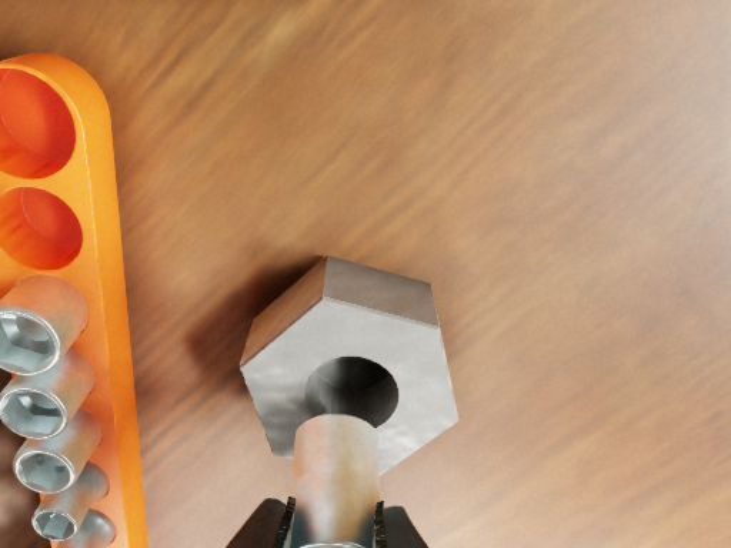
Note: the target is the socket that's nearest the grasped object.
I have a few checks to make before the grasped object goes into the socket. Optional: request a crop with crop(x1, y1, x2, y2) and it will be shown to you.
crop(260, 248, 560, 548)
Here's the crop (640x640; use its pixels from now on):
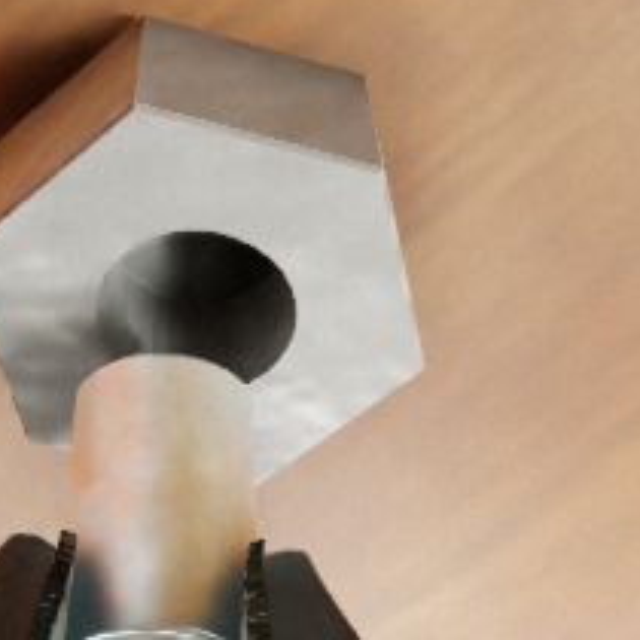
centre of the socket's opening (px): x=195, y=315
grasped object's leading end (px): x=165, y=399
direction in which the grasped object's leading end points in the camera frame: [0.01, -0.70, 0.71]
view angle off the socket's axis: 37.2 degrees
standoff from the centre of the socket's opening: 5 mm
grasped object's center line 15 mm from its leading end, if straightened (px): x=156, y=546
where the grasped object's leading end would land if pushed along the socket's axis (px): x=167, y=359
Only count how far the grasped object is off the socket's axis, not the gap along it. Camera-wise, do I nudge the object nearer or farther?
nearer
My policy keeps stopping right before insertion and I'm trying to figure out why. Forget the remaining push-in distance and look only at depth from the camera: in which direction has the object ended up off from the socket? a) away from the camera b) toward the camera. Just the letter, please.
a
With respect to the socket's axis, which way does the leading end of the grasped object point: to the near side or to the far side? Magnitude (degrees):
near side, 18.0 degrees
